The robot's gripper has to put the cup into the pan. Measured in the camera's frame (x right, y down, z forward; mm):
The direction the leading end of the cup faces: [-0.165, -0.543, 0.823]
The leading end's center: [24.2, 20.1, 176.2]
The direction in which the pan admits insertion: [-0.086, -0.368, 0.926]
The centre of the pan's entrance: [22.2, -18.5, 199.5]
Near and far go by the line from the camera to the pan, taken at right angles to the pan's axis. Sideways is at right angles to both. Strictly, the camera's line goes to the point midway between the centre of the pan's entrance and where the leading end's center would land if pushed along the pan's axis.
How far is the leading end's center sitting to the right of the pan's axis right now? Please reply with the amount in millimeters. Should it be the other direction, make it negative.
-14.0
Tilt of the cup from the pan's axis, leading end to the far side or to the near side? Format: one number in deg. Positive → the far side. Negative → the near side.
-12
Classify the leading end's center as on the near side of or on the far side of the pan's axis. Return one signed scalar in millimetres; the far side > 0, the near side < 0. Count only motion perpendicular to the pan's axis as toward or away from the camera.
23.4
